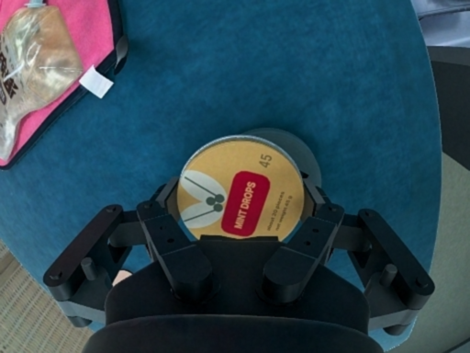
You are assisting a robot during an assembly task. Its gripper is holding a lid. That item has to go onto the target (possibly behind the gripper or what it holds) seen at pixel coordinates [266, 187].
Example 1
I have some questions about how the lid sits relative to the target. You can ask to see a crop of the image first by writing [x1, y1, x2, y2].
[170, 73, 450, 353]
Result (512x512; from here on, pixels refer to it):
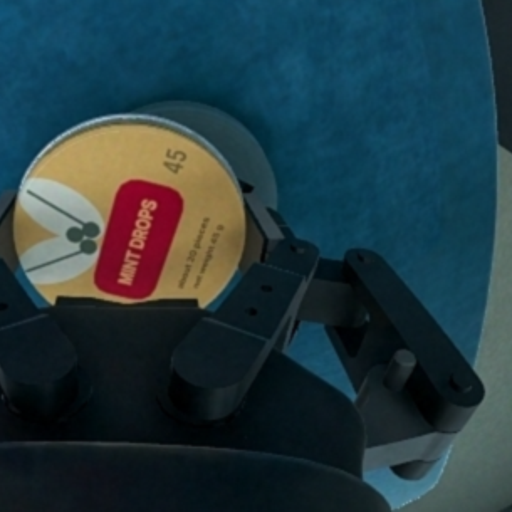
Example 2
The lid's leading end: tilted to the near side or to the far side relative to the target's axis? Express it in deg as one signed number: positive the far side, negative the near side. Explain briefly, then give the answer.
Leading end at [129, 229]
10 mm back along its center line: [129, 243]
If it were straight, that would be at [126, 246]
The difference has a component of 3.0 px to the near side
At about 2.61 px/mm, that's 3.0 / 2.61 = 1.1 mm
Its tail end leans asin(1.1 / 10) = 6° that way, so its leading end points to the far side
So: 6
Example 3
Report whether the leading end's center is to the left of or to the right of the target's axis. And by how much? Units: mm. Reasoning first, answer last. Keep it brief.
Leading end at [129, 229], target at [177, 209]
Gap along the axis ≈ 15.3 mm
Pushed straight on, it lands at [133, 206]
Its miss has a component of 44.5 px left
Scale that way ≈ 2.75 px/mm
Offset = 44.5 / 2.75 = 16.2 mm
So: 16.2 mm left
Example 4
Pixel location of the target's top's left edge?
[76, 201]
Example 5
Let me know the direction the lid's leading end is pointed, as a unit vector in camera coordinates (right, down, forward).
[0.03, -0.36, 0.93]
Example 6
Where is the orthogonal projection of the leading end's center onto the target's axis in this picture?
[177, 232]
